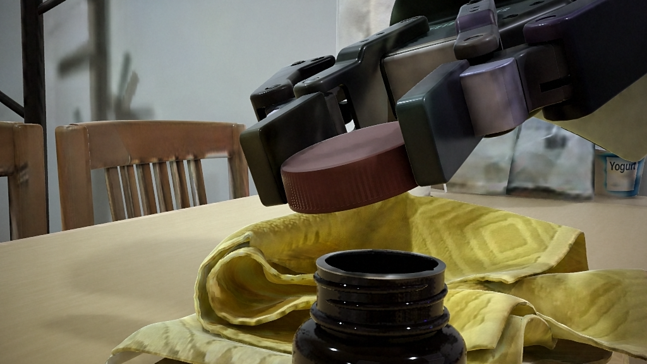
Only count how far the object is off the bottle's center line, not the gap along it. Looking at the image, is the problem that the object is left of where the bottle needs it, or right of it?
It's left of it.

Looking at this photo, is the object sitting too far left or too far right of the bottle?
It's sitting too far left.

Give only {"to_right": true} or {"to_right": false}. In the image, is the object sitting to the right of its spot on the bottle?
{"to_right": false}

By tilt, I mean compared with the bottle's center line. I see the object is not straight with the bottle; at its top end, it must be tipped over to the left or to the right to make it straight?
It must be tipped to the right.

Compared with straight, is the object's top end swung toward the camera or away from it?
The top end is swung toward the camera.

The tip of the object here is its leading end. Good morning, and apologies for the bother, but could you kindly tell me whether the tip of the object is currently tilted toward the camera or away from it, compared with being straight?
Away

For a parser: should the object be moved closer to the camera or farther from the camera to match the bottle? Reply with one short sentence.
It should be moved farther from the camera.

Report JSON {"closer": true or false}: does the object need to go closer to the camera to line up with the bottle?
{"closer": false}
